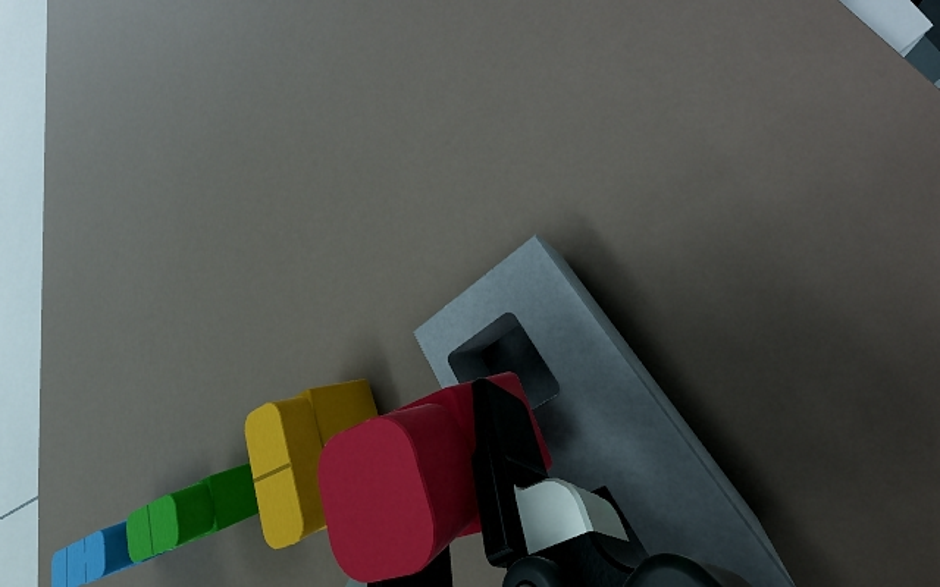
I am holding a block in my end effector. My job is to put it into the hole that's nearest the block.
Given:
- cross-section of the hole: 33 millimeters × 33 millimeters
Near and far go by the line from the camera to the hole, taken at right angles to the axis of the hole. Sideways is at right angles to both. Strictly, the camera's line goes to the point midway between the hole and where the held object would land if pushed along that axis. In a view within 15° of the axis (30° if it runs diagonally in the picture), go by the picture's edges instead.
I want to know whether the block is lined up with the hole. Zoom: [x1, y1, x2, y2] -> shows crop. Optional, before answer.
[310, 167, 730, 587]
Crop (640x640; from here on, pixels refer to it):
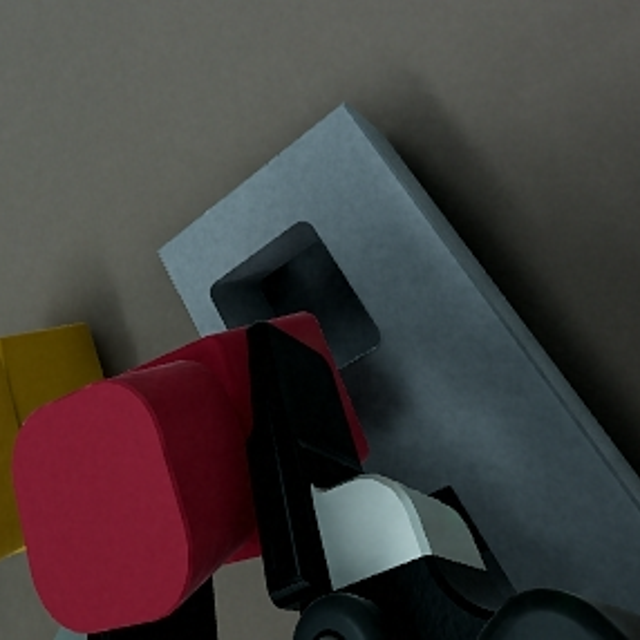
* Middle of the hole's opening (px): (288, 312)
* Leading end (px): (279, 402)
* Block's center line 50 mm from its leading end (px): (119, 490)
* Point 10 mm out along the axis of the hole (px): (270, 317)
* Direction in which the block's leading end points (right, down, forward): [0.47, 0.12, 0.87]
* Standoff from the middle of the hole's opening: 11 mm
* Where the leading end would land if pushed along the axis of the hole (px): (298, 391)
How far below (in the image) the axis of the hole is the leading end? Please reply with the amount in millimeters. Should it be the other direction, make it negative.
17
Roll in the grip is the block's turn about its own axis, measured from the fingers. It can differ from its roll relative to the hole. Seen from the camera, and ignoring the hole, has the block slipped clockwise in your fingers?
Yes
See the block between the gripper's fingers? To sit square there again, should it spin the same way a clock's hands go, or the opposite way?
It should spin the opposite way to a clock's hands, by 7.8°.
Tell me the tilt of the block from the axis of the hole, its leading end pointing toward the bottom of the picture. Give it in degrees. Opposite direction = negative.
1.2
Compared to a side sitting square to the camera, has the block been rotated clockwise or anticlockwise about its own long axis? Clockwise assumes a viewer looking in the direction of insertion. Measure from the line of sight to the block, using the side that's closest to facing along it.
Clockwise
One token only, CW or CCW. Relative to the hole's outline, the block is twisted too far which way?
CW
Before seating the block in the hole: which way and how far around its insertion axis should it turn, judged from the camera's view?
counterclockwise 8.9°
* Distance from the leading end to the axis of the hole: 18 mm
